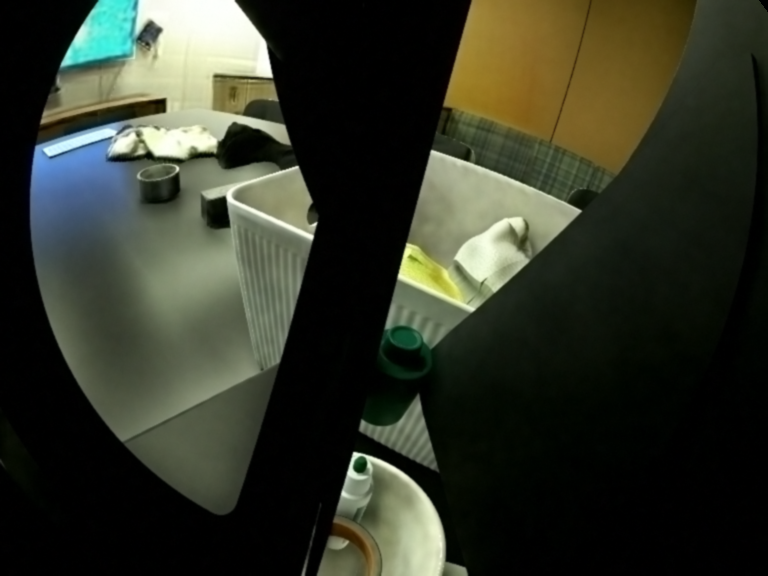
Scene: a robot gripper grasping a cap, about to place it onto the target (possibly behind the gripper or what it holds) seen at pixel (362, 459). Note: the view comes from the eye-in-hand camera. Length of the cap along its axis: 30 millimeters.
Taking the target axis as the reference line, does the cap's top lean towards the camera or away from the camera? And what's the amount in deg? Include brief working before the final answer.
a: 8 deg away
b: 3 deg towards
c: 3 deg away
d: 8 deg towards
If it were straight, the cap would be seen about 35° from end-on
It's seen about 38° from end-on
Its top leans 38 - 35 = 3° away from the camera, so its lower end points towards the camera
Final answer: c

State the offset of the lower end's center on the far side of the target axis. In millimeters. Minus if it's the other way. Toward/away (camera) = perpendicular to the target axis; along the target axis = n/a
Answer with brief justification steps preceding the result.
Lower end at (378, 404), target at (362, 459)
Gap along the axis ≈ 30.1 mm
Pushed straight on, it lands at (363, 445)
Its miss has a component of 13.8 px away from the camera
Scale that way ≈ 2.28 px/mm
Offset = 13.8 / 2.28 = 6.1 mm
Final answer: 6.1
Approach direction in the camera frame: [-0.20, 0.79, 0.58]
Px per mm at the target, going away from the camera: 2.3
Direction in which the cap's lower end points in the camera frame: [-0.23, 0.82, 0.53]
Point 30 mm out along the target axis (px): (377, 421)
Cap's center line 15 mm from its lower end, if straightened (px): (388, 376)
